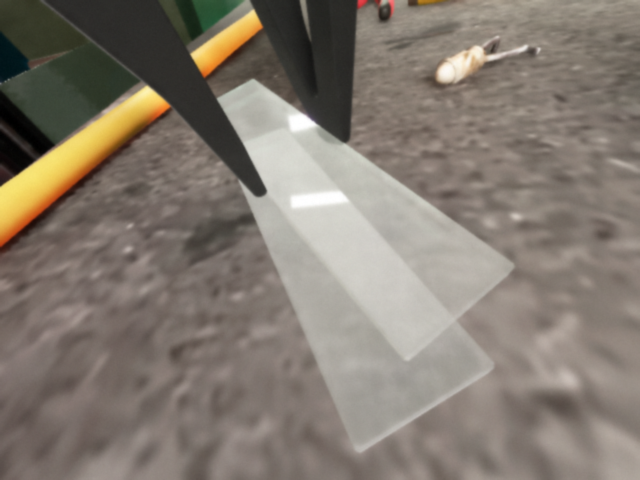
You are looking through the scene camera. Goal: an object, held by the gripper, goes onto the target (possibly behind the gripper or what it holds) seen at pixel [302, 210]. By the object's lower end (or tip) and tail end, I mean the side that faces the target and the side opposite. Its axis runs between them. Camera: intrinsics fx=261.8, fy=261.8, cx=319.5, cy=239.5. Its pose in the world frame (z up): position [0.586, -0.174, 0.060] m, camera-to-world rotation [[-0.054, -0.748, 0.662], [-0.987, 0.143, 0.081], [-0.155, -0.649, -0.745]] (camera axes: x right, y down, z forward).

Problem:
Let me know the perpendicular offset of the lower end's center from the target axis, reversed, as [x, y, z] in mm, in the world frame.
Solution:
[-10.2, 1.4, 0.0]
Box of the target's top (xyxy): [224, 126, 500, 457]
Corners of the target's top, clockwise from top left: [224, 148], [285, 126], [500, 365], [354, 457]

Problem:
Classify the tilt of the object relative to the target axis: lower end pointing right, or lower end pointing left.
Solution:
Right
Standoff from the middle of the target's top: 7.8 mm

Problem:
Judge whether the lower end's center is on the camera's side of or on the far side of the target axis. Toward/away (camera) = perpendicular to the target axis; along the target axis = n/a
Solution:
Far side

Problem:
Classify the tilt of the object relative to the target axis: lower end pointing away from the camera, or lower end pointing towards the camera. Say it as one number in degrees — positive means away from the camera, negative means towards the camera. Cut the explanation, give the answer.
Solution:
8

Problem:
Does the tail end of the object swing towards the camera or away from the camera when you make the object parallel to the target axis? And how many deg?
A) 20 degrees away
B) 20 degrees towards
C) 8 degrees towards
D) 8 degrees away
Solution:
D
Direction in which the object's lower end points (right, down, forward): [0.19, 0.53, 0.83]

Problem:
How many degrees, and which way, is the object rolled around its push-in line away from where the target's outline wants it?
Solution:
9° counterclockwise.

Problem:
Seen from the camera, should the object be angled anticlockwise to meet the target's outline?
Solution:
No

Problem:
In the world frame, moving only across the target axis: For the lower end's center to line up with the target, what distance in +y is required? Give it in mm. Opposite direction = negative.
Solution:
1.4
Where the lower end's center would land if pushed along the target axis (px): [306, 189]
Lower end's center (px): [301, 170]
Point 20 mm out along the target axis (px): [287, 153]

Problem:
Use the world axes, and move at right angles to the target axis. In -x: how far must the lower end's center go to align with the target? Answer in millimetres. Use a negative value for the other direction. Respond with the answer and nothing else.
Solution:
10.2
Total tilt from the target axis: 9 degrees
